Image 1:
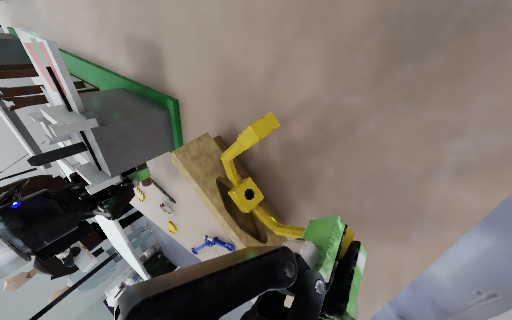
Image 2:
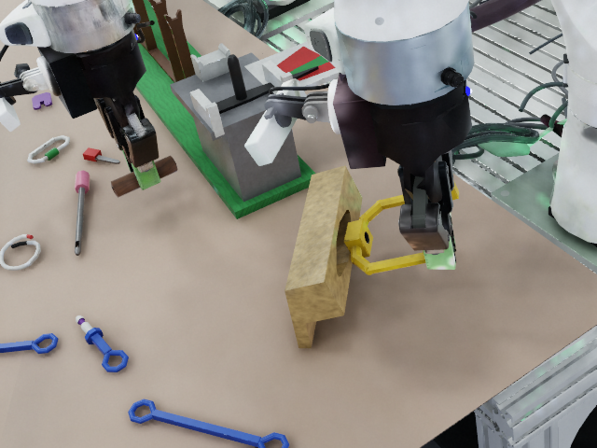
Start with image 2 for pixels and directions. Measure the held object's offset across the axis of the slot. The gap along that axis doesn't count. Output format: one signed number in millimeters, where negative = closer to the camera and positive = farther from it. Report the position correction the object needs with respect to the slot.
-15.0
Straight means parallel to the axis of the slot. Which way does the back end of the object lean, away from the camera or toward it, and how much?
Toward the camera, 2 degrees.
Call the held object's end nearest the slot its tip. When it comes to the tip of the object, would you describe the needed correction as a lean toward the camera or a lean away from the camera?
Toward
